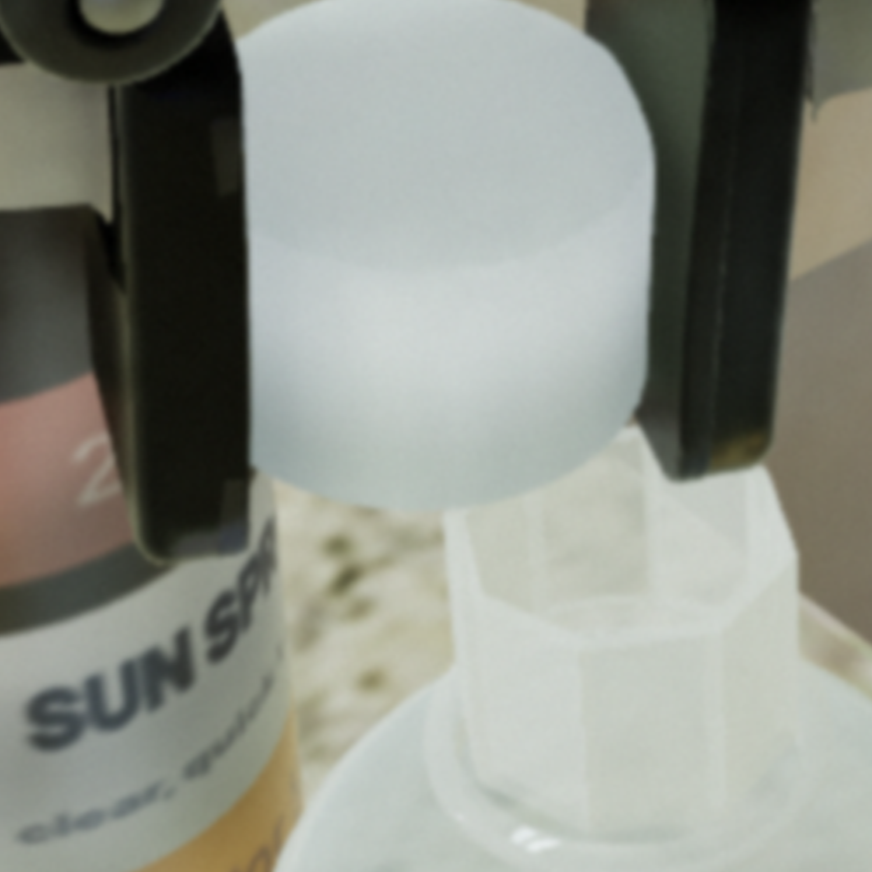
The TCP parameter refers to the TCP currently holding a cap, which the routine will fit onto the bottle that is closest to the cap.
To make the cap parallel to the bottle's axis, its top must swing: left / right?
Left
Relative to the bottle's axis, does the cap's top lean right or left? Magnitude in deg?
5 degrees right
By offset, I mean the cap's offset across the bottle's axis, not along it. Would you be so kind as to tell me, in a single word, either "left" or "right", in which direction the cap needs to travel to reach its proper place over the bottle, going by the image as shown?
right
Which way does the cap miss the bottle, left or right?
left
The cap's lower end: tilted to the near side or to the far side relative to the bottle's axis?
Far side
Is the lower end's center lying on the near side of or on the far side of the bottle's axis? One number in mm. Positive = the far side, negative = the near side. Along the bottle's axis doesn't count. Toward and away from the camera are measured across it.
-4.0
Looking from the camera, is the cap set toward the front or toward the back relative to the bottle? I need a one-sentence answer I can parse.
It is set toward the front.
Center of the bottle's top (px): (615, 533)
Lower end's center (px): (414, 353)
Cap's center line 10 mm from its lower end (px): (416, 228)
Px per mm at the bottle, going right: 15.2
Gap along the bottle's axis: 18.9 mm
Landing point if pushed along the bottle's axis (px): (435, 584)
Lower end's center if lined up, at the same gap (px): (603, 303)
